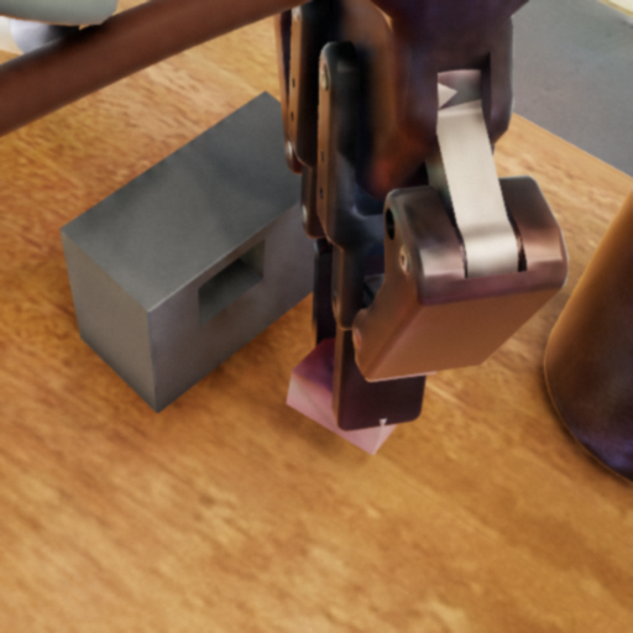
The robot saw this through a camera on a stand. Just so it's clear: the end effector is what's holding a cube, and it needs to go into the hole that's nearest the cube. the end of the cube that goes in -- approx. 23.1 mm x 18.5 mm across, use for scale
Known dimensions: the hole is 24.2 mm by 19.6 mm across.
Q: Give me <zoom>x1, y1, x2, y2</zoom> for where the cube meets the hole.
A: <zoom>140, 170, 430, 460</zoom>
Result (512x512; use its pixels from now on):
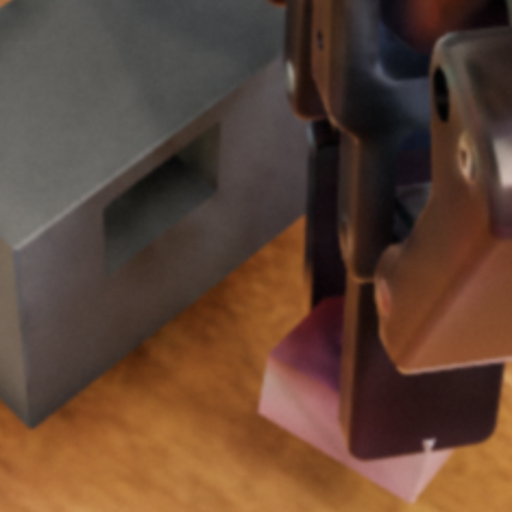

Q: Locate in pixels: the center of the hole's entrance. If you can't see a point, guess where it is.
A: (162, 199)

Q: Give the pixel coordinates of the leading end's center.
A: (312, 334)

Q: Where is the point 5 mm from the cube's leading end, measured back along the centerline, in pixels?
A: (338, 354)

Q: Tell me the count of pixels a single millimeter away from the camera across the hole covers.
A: 2.7

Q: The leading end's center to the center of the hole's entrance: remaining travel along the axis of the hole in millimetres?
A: 32 mm

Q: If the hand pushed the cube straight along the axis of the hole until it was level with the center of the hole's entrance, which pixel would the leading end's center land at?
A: (167, 203)

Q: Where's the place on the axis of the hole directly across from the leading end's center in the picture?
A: (308, 331)

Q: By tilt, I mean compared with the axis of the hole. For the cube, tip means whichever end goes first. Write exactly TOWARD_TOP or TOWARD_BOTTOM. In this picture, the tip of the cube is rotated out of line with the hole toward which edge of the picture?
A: TOWARD_BOTTOM

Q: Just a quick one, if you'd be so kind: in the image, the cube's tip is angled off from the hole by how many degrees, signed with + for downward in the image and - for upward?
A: +4.2°

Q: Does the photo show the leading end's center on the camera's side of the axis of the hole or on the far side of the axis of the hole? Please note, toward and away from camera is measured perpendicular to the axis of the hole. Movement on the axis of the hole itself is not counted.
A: far side

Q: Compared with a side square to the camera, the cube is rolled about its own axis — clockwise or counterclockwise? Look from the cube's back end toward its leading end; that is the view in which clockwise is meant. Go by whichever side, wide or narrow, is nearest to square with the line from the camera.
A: clockwise

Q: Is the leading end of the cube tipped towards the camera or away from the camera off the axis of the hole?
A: towards

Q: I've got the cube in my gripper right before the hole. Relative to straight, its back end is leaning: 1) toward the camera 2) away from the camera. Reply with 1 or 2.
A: 2
